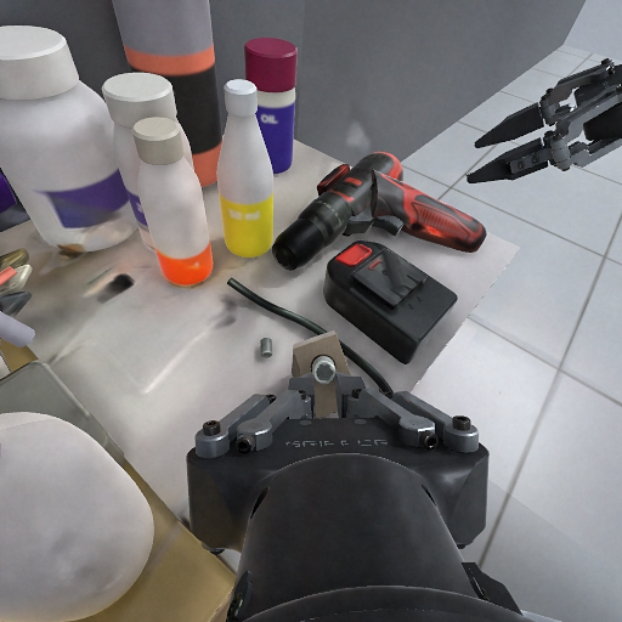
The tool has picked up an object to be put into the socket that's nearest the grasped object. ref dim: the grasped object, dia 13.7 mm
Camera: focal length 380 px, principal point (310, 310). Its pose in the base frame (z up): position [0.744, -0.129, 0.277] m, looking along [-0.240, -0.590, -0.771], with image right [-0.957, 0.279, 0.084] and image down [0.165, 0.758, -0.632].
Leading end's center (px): (323, 366)
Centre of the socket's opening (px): (323, 367)
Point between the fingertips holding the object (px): (323, 376)
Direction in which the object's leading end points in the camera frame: [0.01, -0.06, 1.00]
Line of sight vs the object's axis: 12 deg

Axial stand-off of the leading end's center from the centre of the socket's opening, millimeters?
Hard to tell from nearly end-on: probably 0 to 24 mm. A side view would help.
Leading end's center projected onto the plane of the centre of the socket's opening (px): (322, 364)
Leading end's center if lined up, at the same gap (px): (323, 369)

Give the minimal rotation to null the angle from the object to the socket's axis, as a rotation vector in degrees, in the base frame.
[1, -1, 1]

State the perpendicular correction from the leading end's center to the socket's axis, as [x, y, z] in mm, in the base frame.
[0.0, 1.2, -1.0]
